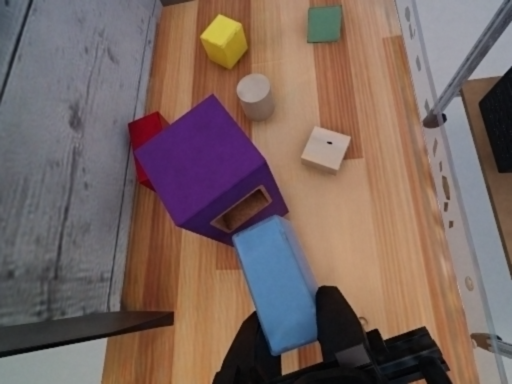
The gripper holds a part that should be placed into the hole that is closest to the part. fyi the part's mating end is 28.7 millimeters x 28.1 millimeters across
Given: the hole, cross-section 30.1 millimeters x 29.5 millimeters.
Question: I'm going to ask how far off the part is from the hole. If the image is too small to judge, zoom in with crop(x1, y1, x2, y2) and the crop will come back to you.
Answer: crop(140, 154, 370, 384)
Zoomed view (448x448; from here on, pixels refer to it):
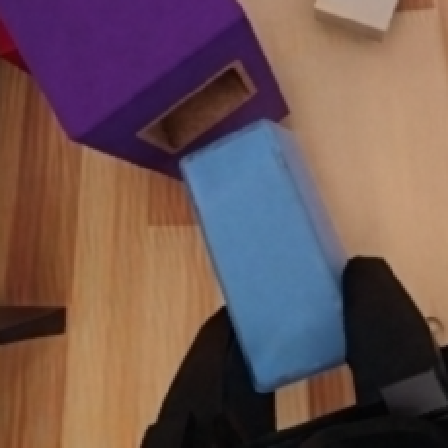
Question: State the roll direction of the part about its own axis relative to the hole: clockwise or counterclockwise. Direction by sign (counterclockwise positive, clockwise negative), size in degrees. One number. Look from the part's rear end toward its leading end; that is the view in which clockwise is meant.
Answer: 10
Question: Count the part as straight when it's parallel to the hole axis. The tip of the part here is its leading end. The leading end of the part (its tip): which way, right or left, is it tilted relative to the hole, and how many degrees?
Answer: Right, 13°
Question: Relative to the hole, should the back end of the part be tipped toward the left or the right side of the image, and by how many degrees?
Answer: Toward the right side, 13 degrees
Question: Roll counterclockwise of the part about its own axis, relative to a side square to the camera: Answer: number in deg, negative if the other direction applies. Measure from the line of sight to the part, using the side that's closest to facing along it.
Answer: 17
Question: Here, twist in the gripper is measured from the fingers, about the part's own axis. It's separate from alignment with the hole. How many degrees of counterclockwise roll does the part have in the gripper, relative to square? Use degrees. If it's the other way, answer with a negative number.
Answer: 1
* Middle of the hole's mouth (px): (202, 111)
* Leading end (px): (237, 143)
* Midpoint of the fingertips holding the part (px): (305, 310)
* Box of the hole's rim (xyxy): [143, 65, 251, 149]
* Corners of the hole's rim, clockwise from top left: (143, 131), (233, 65), (251, 94), (176, 149)
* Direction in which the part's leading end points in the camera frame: [-0.35, -0.86, 0.36]
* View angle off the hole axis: 71°
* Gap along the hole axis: 12.7 mm
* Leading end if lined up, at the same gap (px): (226, 146)
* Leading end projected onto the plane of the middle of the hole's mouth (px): (213, 109)
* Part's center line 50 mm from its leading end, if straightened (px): (347, 298)
